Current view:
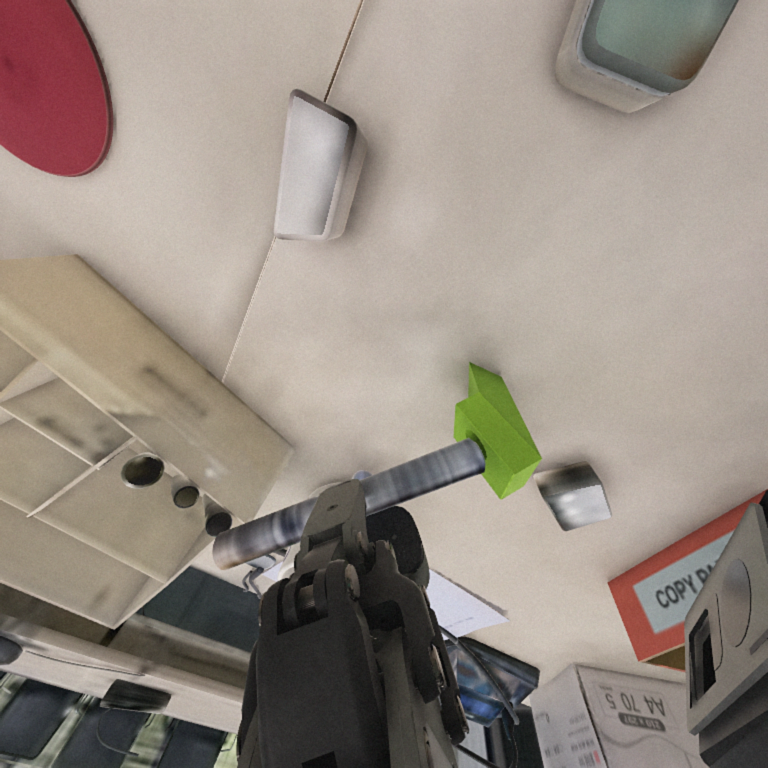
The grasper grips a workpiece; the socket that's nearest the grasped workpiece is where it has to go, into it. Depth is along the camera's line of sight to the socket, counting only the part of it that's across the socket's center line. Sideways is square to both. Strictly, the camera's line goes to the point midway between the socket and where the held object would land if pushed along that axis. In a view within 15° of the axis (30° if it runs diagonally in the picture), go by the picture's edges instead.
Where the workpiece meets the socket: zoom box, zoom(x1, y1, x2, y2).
zoom(330, 370, 570, 610)
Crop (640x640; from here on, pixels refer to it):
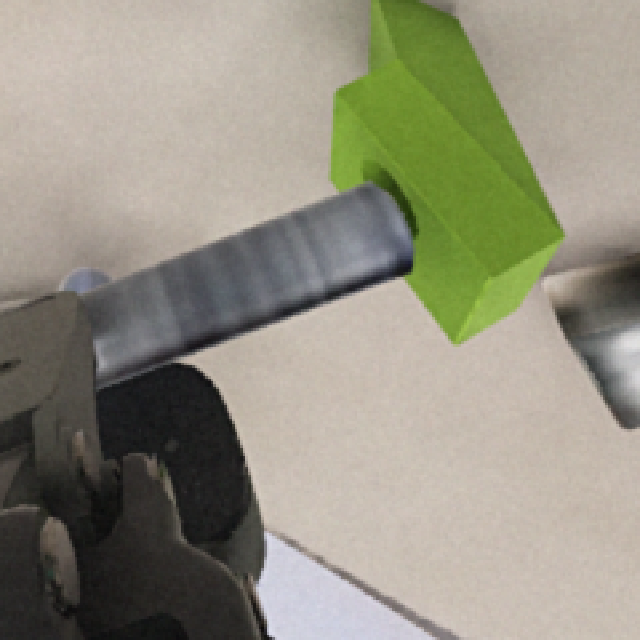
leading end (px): (397, 222)
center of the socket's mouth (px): (388, 198)
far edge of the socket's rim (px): (375, 206)
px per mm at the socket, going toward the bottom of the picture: 4.8
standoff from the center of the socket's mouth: 6 mm
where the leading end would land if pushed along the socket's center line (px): (420, 210)

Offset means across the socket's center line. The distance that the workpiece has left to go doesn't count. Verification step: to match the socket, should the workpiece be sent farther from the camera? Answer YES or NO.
YES

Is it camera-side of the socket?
Yes.

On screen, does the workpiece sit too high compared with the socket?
No

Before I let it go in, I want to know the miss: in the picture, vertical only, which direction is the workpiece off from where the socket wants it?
Down
